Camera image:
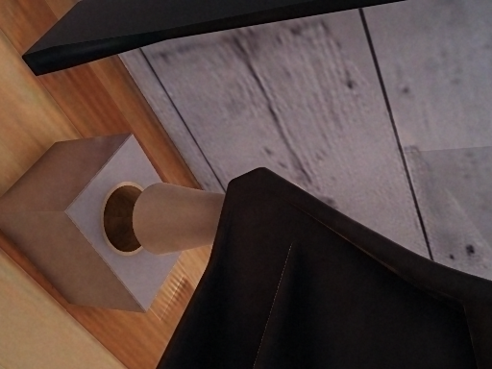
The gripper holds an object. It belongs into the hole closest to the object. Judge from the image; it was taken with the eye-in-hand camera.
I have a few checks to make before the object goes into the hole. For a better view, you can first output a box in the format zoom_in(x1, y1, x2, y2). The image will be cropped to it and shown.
zoom_in(10, 80, 280, 350)
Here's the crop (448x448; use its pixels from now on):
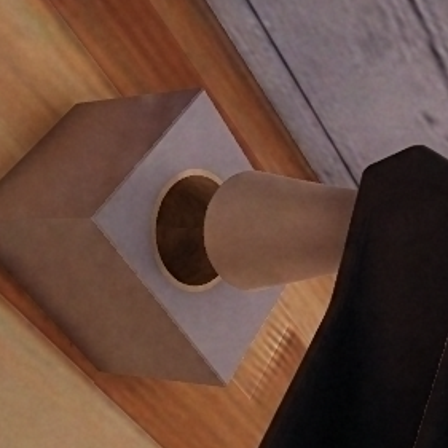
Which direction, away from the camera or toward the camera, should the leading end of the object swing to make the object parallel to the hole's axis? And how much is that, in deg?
Toward, 10°
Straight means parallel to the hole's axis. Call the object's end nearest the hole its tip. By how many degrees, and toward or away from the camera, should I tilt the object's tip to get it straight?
10 degrees, toward the camera.
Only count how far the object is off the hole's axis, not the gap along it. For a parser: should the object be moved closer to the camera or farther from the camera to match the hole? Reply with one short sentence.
It should be moved farther from the camera.
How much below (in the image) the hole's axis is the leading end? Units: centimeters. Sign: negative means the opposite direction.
0.01
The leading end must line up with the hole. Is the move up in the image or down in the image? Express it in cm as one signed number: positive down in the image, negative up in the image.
-0.01
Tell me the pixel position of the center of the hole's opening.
(197, 230)
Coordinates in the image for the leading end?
(251, 230)
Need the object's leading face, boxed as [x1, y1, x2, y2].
[201, 170, 296, 291]
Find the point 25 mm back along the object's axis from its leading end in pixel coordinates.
(339, 229)
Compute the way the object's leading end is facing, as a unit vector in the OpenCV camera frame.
[-0.75, 0.05, 0.66]
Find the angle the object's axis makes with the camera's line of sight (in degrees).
39°
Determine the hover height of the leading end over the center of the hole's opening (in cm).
2.32 cm
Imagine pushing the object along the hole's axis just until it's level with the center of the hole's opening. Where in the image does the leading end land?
(169, 231)
